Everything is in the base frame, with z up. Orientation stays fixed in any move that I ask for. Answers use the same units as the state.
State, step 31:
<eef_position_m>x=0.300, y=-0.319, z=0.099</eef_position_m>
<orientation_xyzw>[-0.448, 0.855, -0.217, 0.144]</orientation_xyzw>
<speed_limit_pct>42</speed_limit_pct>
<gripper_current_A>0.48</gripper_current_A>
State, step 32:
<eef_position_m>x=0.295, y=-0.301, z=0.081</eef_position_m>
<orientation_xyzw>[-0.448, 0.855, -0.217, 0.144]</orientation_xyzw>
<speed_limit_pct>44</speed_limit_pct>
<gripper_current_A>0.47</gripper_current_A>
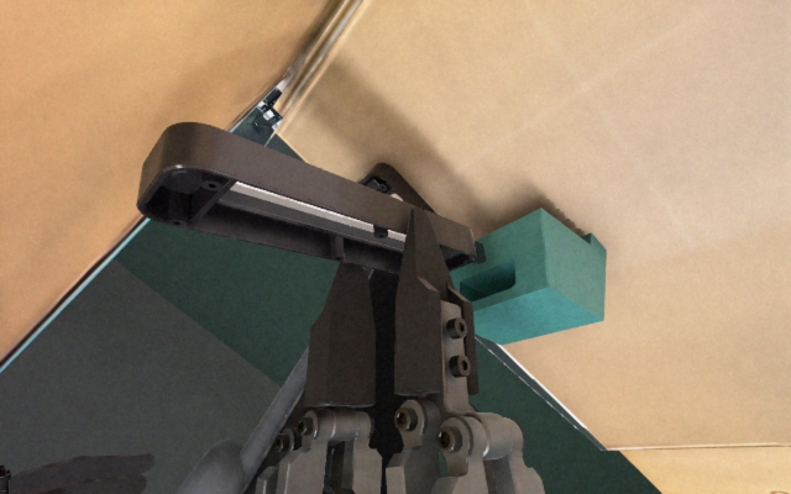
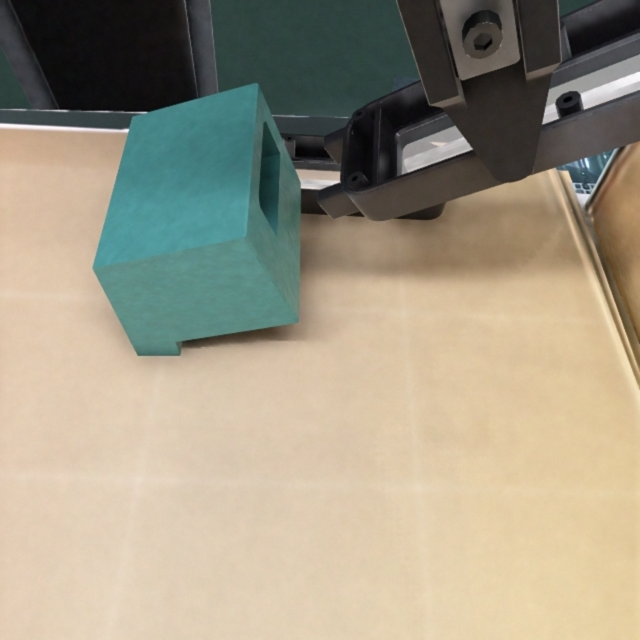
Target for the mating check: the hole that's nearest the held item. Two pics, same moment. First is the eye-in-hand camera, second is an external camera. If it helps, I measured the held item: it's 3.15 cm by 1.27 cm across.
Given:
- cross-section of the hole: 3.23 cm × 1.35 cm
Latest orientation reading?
[-0.448, 0.855, -0.217, 0.144]
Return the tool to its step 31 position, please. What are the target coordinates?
x=0.300, y=-0.319, z=0.099
